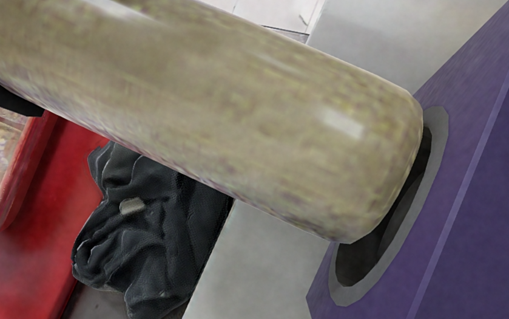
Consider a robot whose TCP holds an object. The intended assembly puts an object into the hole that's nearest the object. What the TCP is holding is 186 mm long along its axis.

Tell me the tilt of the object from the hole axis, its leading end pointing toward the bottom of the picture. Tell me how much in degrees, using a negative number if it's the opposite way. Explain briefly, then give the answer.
Leading end at (386, 182)
50 mm back along its center line: (232, 114)
If it were straight, that would be at (232, 112)
The difference has a component of 1.1 px toward the bottom of the picture
At about 3.4 px/mm, that's 1.1 / 3.4 = 0.3 mm
Its back end leans asin(0.3 / 50) = 0° that way
Final answer: 0

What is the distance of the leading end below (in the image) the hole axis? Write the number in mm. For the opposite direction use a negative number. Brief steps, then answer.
Leading end at (386, 182), hole at (373, 206)
Gap along the axis ≈ 0.3 mm
Pushed straight in, it lands at (387, 183)
Its miss has a component of 26.8 px toward the top of the picture
Scale that way ≈ 3.48 px/mm
Offset = 26.8 / 3.48 = 7.7 mm
Final answer: -7.7

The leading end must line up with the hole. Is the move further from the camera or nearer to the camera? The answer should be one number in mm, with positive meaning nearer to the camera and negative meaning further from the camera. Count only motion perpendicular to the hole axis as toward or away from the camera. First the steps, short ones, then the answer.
Leading end at (386, 182), hole at (373, 206)
Gap along the axis ≈ 0.3 mm
Pushed straight in, it lands at (387, 183)
Its miss has a component of 1.4 px nearer to the camera
Scale that way ≈ 1.02 px/mm
Offset = 1.4 / 1.02 = 1.4 mm
Final answer: -1.4

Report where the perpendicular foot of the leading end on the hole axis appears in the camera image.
(373, 205)
